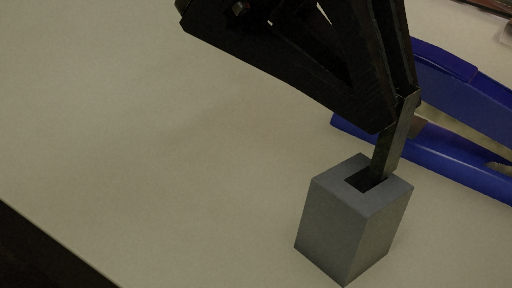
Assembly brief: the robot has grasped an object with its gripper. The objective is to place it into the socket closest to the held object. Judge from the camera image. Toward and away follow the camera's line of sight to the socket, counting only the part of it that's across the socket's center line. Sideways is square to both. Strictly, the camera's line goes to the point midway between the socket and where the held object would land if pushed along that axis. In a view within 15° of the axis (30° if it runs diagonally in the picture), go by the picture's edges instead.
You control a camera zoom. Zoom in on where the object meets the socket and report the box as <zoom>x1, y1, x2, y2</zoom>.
<zoom>310, 80, 470, 240</zoom>
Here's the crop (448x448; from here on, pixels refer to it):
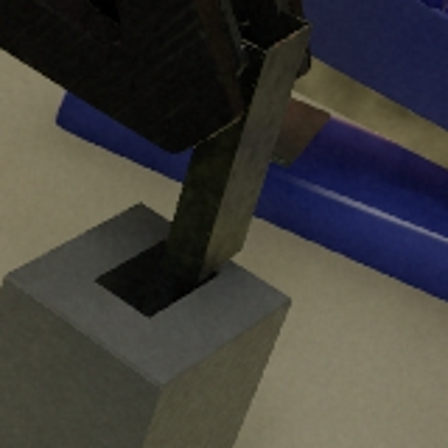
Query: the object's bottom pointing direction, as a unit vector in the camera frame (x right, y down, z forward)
[-0.12, 0.84, 0.54]
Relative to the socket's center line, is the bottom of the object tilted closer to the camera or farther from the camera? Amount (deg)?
1° closer
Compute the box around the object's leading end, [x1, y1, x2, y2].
[159, 231, 242, 285]
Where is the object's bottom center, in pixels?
(201, 258)
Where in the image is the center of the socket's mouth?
(157, 277)
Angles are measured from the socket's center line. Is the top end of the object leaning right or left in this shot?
Left.
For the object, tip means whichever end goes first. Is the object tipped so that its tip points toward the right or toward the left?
Its tip points toward the right.
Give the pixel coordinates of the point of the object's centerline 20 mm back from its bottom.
(240, 128)
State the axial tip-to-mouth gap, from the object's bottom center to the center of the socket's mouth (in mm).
1.2
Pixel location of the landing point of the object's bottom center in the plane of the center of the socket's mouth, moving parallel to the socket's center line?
(199, 264)
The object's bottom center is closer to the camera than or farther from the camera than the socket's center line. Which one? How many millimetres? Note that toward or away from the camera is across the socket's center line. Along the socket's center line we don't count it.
5.9 mm farther
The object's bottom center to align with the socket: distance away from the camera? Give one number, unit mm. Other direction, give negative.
-5.9
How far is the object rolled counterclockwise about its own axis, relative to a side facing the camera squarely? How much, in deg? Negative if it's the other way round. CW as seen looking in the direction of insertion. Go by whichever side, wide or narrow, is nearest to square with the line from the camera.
-21
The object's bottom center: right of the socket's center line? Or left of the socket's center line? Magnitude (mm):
4.5 mm right
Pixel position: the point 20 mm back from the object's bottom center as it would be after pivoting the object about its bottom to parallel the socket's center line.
(246, 132)
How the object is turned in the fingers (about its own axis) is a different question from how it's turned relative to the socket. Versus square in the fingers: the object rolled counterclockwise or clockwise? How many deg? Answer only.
1° counterclockwise
